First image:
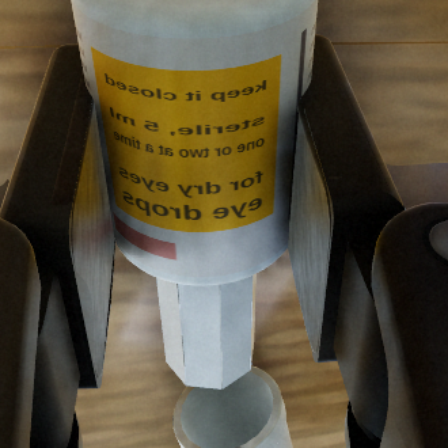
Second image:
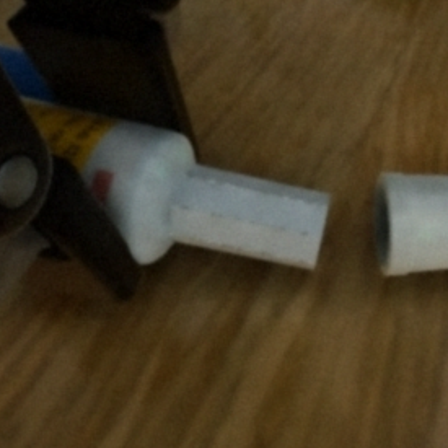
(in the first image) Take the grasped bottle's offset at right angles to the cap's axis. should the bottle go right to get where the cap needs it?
no
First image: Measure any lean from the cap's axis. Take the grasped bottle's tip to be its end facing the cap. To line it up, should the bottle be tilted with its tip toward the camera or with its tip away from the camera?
Tilt it 9° with its tip toward the camera.
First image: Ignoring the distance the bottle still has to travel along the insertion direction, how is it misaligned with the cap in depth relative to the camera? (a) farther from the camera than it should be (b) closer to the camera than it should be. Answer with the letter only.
a
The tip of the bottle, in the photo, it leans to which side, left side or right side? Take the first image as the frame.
left
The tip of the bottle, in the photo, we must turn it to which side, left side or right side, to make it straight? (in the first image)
right
